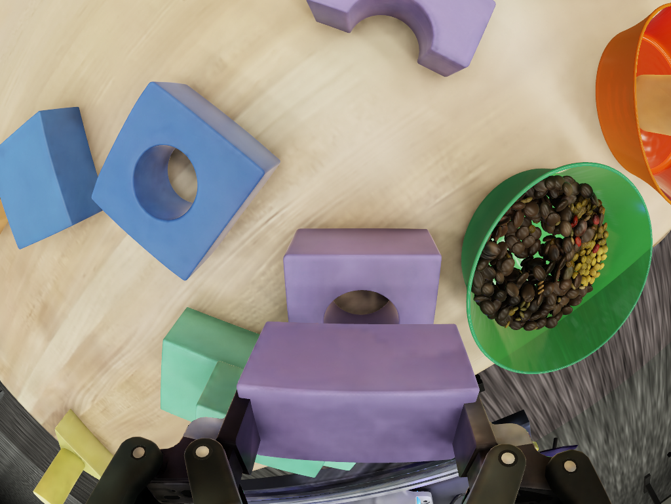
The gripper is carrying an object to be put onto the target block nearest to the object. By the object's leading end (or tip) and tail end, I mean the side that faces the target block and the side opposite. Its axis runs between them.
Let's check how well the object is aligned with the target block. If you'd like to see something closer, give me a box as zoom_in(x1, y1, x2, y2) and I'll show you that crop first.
zoom_in(230, 154, 580, 504)
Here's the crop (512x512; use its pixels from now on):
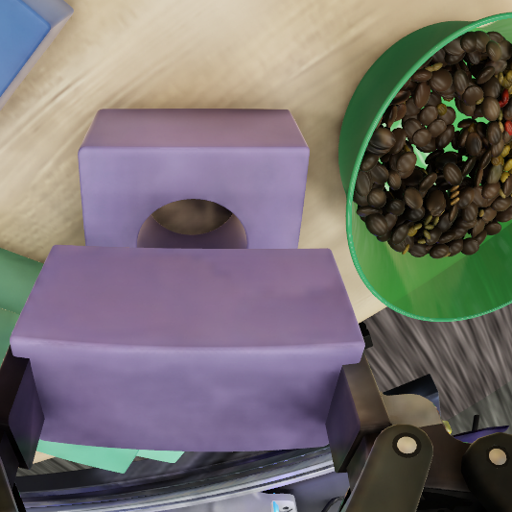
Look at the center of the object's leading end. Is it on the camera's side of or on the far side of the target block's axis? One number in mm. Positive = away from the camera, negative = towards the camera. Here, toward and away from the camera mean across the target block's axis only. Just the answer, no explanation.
-5.4
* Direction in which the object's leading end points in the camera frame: [0.07, -0.38, 0.92]
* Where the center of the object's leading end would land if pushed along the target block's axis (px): (189, 235)
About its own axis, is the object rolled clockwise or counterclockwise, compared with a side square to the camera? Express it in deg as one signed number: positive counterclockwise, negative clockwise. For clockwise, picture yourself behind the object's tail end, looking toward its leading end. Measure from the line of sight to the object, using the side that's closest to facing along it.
0.1
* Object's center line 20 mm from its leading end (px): (188, 352)
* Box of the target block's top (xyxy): [75, 146, 312, 326]
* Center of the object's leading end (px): (189, 302)
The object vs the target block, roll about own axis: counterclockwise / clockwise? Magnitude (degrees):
0.3° counterclockwise
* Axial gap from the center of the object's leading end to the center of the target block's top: 36.0 mm
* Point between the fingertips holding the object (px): (187, 316)
